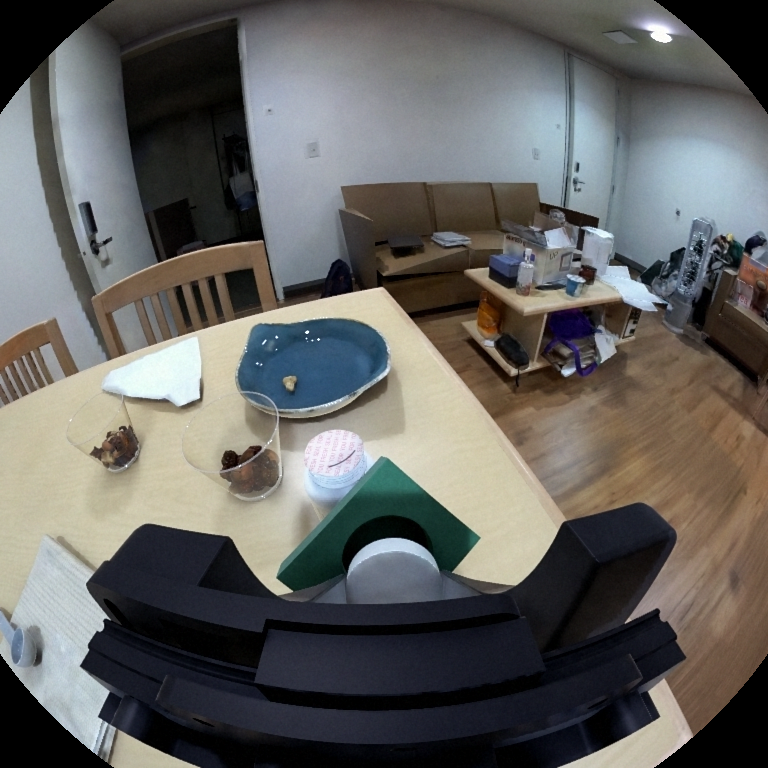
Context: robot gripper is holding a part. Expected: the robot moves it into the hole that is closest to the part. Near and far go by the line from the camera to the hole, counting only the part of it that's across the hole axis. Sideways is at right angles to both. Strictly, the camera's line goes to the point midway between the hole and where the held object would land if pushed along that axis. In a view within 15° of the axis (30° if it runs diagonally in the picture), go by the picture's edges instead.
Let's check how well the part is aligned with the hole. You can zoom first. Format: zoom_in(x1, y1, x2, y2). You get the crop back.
zoom_in(270, 450, 470, 650)
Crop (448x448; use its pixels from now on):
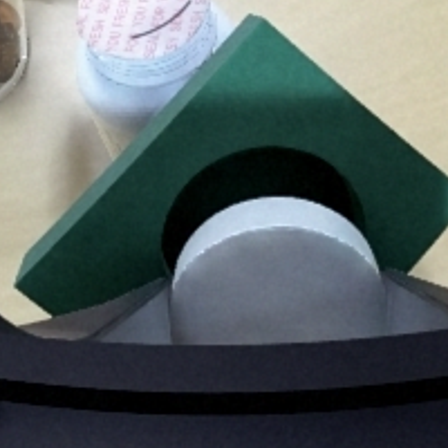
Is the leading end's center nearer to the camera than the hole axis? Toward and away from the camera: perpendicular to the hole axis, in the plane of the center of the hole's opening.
no
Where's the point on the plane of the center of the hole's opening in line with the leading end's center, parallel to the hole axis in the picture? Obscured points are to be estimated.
(271, 278)
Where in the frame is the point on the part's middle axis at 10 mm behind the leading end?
(277, 307)
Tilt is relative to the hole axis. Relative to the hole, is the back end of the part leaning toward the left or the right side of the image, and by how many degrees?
Toward the left side, 10 degrees
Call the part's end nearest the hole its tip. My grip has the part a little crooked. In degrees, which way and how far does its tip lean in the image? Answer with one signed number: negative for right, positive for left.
-10°
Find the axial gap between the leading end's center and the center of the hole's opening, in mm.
5.0
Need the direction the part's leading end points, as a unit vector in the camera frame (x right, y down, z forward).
[0.00, 0.14, 0.99]
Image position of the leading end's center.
(276, 287)
